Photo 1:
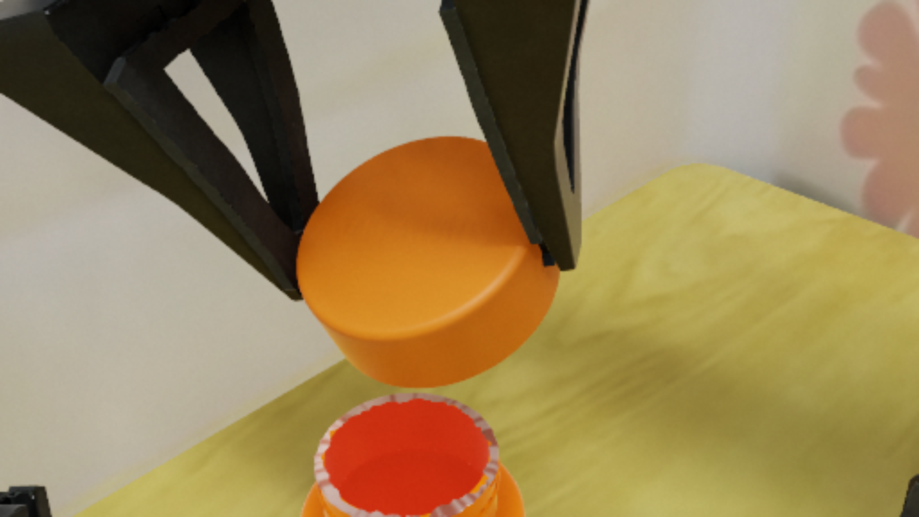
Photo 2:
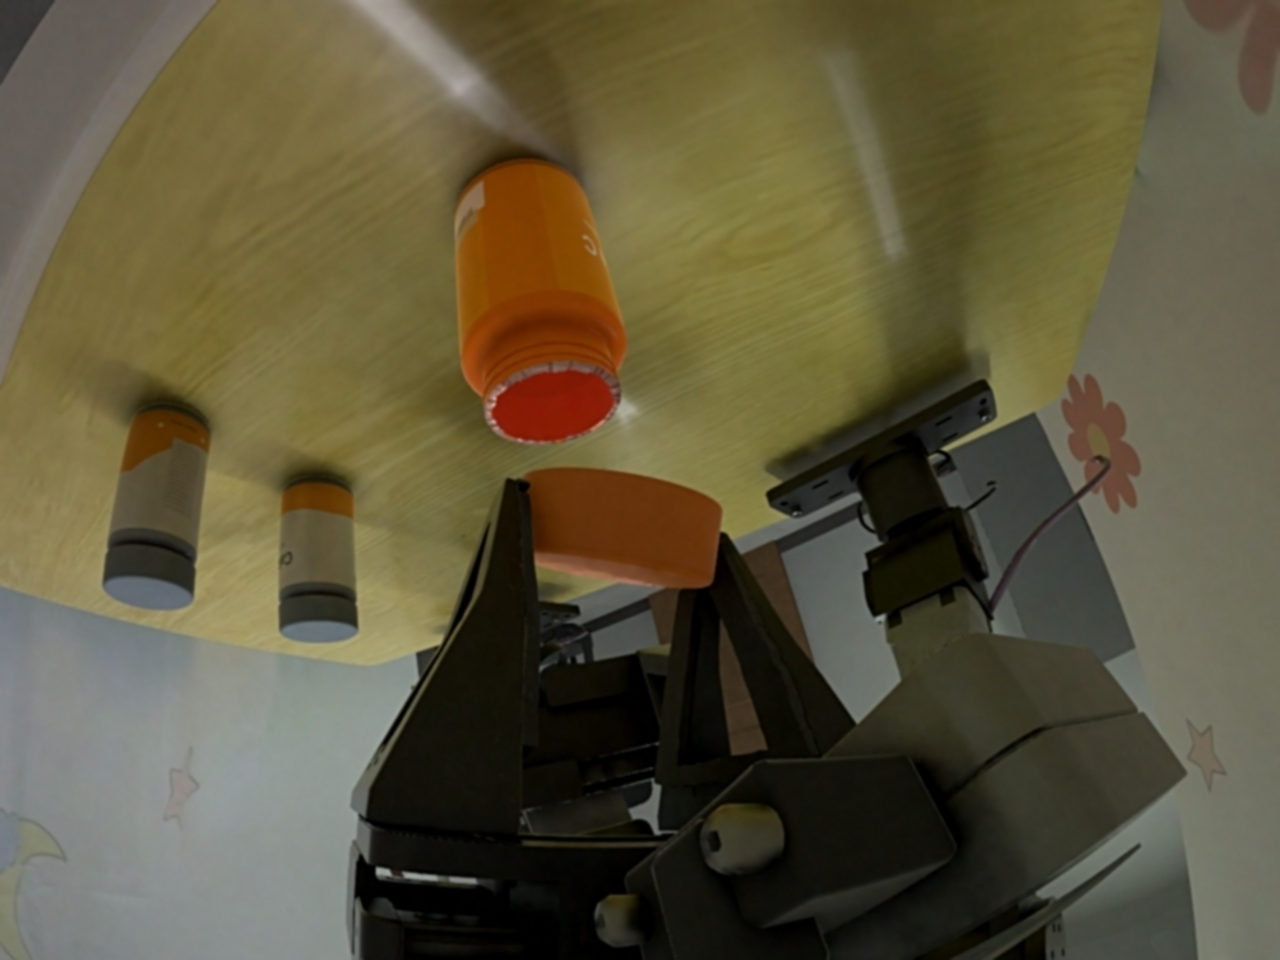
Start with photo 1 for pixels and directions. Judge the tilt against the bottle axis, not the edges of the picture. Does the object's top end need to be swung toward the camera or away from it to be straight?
The top end needs to be swung away from the camera.

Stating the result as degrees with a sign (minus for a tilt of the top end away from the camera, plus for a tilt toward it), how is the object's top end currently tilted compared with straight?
+17°

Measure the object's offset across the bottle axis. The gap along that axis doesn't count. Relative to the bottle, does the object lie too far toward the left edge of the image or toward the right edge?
It lies too far toward the right edge.

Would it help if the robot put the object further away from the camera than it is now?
No

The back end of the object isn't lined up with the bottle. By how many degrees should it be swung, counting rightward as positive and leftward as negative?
+18°

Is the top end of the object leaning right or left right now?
Left

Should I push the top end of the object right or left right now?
Right
